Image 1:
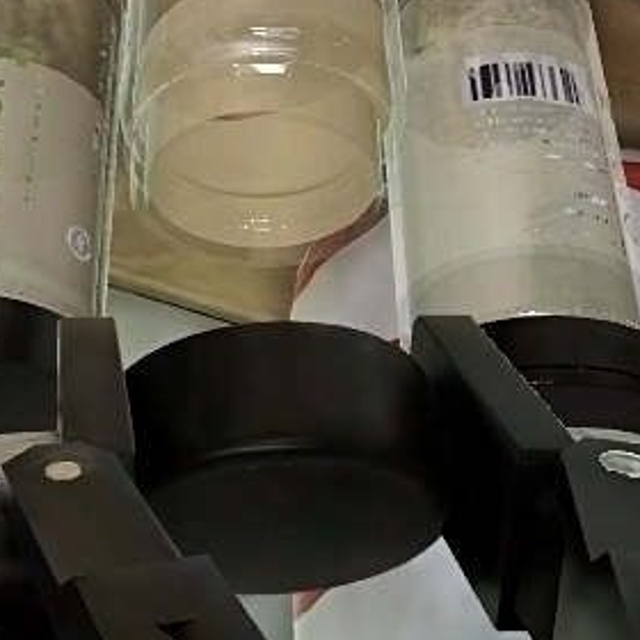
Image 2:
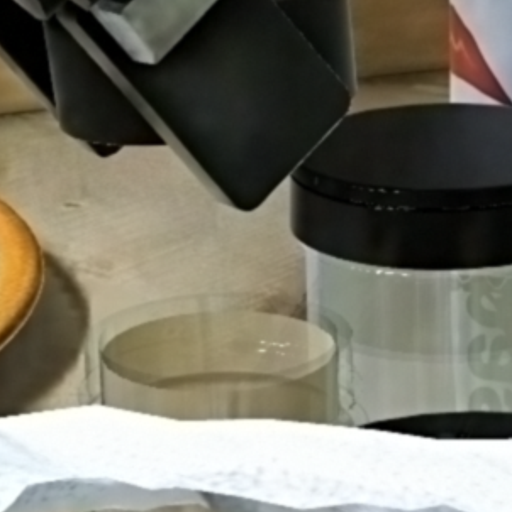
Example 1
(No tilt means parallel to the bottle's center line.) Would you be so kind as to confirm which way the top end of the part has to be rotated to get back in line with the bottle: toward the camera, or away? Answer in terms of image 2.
Toward

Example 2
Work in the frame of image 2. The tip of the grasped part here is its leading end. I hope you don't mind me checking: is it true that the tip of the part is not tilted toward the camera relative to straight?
No

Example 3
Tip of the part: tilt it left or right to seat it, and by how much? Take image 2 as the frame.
Left by 5°

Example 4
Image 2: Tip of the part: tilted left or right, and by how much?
Right by 5°
